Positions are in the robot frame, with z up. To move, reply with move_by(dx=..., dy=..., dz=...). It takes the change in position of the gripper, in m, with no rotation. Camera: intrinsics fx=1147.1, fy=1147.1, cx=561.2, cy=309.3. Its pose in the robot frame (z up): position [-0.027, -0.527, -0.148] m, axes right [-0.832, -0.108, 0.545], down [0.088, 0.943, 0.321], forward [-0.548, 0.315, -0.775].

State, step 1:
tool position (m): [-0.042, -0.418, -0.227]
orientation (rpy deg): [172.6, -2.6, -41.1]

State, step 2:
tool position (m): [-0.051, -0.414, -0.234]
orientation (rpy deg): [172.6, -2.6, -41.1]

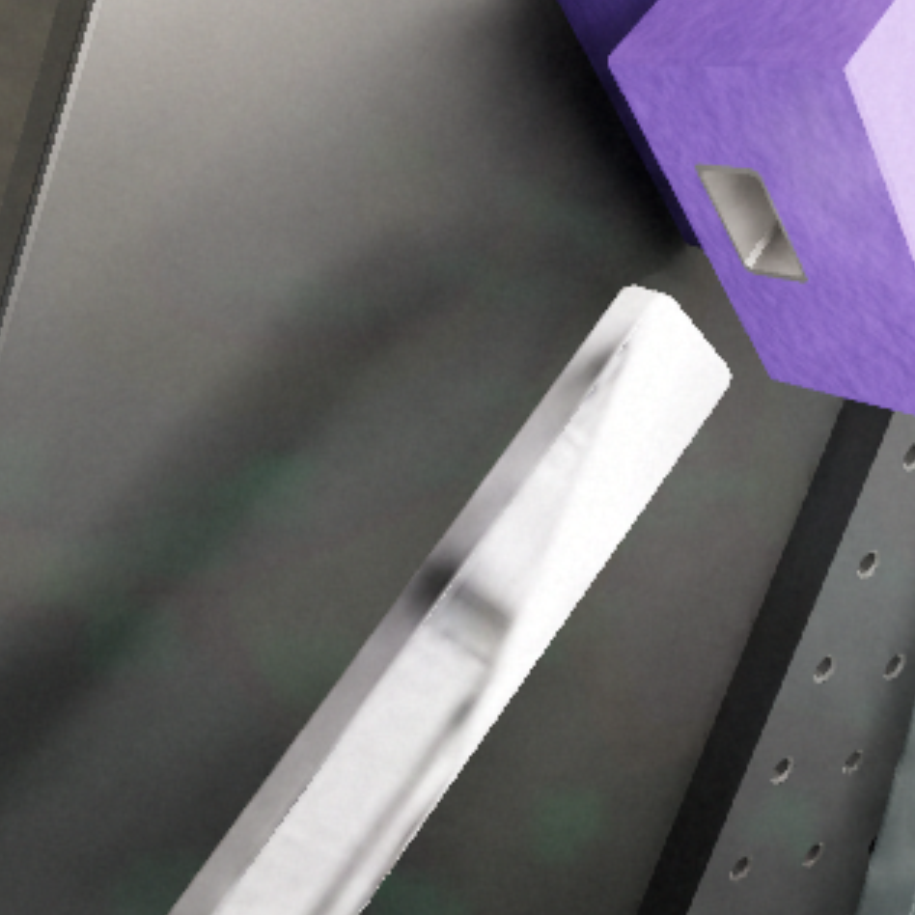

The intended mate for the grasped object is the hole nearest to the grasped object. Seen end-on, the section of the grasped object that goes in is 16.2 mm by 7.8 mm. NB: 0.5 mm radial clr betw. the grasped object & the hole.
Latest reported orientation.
[172.6, -2.6, -41.1]
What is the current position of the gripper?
[-0.051, -0.414, -0.234]
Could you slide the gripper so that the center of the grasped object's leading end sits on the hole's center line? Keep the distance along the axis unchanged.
move_by(dx=0.000, dy=0.000, dz=0.000)
